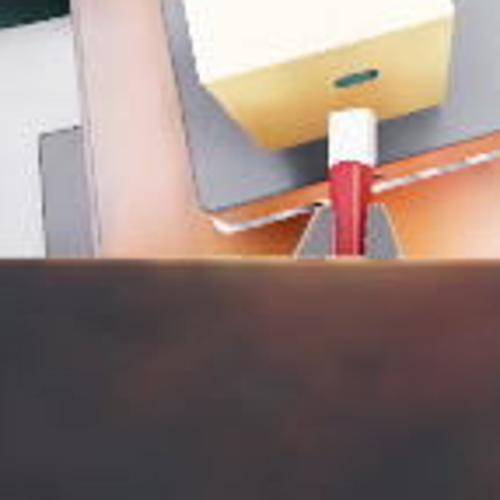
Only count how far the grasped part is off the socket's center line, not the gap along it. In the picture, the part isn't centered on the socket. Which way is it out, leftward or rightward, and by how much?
Leftward, 2 mm
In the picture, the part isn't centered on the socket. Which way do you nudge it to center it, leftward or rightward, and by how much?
Rightward, 2 mm
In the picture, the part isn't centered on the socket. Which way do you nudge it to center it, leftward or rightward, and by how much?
Rightward, 2 mm
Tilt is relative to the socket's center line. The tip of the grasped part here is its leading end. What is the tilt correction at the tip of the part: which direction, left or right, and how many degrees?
Left, 16°
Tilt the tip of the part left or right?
Left
